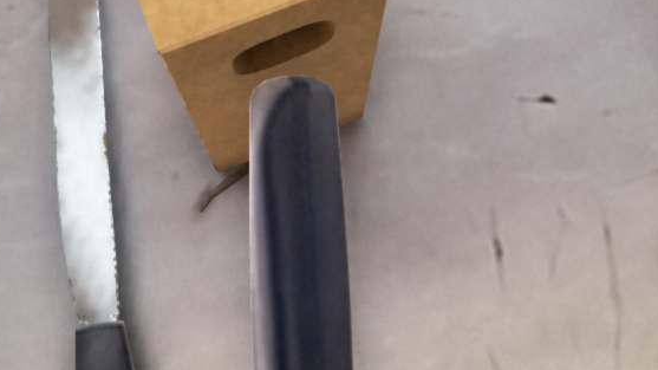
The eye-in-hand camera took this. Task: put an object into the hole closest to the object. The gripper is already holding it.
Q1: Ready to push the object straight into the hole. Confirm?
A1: No. Swing the object's tail end 20 degrees right and 8 degrees toward the camera, pivoting on its leading end. Then slide it straight in.

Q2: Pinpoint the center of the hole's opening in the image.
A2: [283, 48]

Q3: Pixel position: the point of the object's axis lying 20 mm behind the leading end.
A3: [297, 216]

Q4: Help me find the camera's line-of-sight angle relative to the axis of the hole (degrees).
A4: 69

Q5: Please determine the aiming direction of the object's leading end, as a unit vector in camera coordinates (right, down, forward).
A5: [-0.04, -1.00, 0.05]

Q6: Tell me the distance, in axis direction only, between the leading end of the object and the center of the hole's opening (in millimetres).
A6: 4.5

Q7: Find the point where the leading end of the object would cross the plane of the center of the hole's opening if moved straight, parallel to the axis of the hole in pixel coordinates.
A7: [280, 49]

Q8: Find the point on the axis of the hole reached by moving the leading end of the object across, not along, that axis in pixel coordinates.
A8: [295, 75]

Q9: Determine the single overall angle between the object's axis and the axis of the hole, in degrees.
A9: 21
